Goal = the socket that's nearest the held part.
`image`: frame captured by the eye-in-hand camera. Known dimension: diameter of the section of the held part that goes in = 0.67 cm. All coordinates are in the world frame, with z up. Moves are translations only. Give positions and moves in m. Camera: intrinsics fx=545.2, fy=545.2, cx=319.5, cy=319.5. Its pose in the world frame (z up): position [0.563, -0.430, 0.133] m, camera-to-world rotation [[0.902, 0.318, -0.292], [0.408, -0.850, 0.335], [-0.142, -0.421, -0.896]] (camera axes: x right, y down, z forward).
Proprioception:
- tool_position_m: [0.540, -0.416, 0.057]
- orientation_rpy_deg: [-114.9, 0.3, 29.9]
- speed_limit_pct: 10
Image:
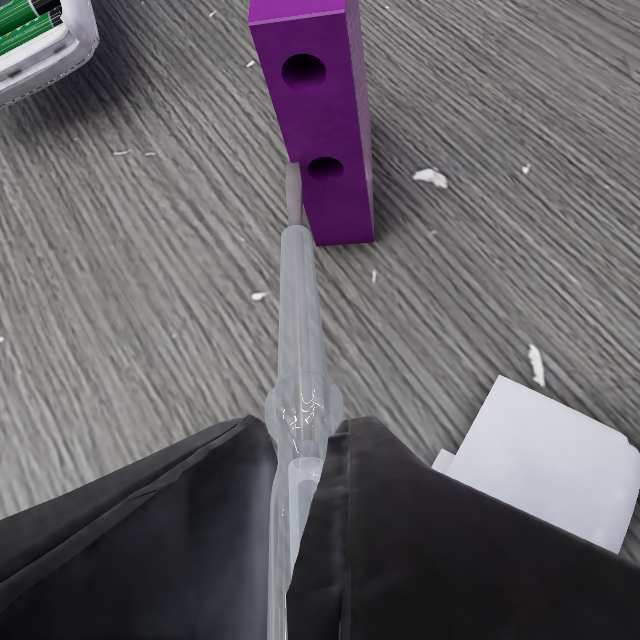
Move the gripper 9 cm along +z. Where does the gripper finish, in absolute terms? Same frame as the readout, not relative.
[0.540, -0.416, 0.147]
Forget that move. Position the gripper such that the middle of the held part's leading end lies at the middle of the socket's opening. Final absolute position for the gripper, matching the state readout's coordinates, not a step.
[0.546, -0.412, 0.053]
